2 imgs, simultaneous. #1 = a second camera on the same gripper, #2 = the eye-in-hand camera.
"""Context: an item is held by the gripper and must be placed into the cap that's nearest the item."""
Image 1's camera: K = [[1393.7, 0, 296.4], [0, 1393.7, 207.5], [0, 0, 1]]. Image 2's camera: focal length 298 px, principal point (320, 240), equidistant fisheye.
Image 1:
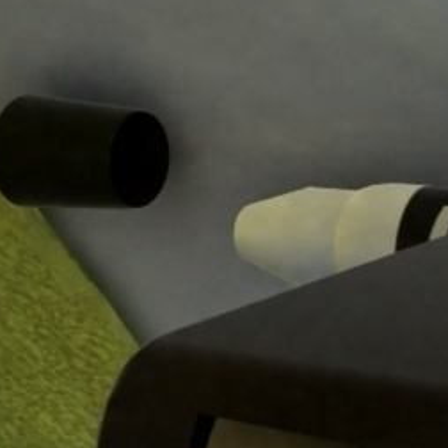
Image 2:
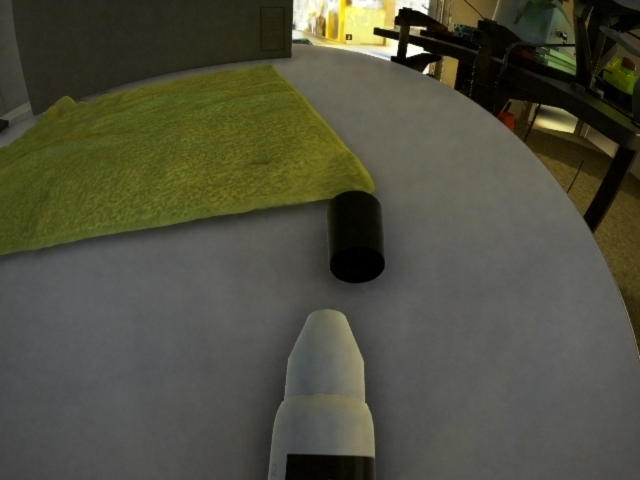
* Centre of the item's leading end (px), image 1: (249, 232)
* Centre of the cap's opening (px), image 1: (138, 159)
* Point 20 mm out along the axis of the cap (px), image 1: (247, 168)
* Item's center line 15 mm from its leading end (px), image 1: (338, 240)
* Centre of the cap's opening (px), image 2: (357, 265)
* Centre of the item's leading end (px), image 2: (326, 319)
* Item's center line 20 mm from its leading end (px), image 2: (324, 413)
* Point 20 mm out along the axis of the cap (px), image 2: (360, 330)
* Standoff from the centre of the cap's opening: 21 mm
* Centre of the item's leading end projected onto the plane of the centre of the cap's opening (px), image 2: (329, 250)
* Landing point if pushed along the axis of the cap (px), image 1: (138, 220)
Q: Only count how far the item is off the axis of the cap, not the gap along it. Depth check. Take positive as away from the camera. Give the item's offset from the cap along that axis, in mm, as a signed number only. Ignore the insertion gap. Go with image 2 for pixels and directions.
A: -6
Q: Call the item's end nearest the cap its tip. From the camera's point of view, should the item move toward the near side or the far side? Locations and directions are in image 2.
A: Toward the far side.
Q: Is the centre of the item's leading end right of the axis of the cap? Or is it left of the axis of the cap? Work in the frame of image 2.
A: Left
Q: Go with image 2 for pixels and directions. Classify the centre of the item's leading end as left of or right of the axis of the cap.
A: Left
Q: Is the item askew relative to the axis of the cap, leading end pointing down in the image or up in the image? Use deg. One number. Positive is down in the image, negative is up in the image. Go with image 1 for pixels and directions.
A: 1
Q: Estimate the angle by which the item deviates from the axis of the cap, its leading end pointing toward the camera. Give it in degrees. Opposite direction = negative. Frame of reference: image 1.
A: 0
